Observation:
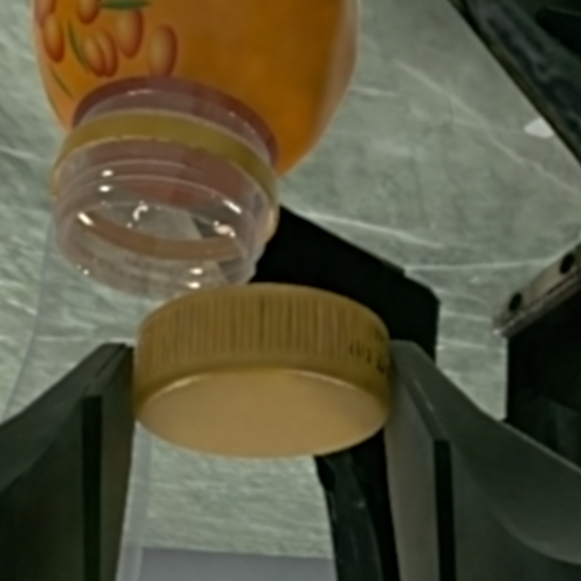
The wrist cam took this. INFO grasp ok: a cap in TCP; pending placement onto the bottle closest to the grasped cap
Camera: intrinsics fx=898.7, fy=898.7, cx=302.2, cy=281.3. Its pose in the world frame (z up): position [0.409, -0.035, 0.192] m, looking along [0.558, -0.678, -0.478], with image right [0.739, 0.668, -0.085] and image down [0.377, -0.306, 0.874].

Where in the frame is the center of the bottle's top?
(154, 256)

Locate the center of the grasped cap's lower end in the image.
(262, 344)

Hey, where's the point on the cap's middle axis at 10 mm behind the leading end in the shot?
(262, 402)

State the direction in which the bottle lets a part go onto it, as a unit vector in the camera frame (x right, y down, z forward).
[0.08, -0.87, 0.48]

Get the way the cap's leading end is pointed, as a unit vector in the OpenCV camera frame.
[-0.01, -0.87, 0.49]

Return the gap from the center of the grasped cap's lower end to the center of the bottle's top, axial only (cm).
1.6 cm

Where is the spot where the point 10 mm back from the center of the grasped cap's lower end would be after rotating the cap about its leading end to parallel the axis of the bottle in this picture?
(255, 403)

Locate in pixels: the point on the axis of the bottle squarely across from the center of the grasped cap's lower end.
(139, 341)

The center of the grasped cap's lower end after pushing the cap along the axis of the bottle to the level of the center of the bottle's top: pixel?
(272, 258)

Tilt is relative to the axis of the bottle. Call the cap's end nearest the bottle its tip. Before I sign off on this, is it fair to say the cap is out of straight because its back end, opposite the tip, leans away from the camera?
No

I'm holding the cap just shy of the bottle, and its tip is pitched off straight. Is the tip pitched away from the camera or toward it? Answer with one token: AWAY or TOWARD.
AWAY

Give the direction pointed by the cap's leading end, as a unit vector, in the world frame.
[-0.06, -0.07, -1.00]

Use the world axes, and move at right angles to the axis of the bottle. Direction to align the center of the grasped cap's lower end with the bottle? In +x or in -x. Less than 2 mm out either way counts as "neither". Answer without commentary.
-x

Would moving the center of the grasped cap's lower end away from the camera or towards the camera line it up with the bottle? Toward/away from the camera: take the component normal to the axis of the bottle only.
away

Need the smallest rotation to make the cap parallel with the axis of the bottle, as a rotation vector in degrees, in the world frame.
[4, -4, 0]

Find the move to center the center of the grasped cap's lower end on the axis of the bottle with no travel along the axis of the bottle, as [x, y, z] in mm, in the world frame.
[-13.6, -15.5, 0.0]

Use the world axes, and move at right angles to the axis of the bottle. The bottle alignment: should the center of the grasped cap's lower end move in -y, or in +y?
-y
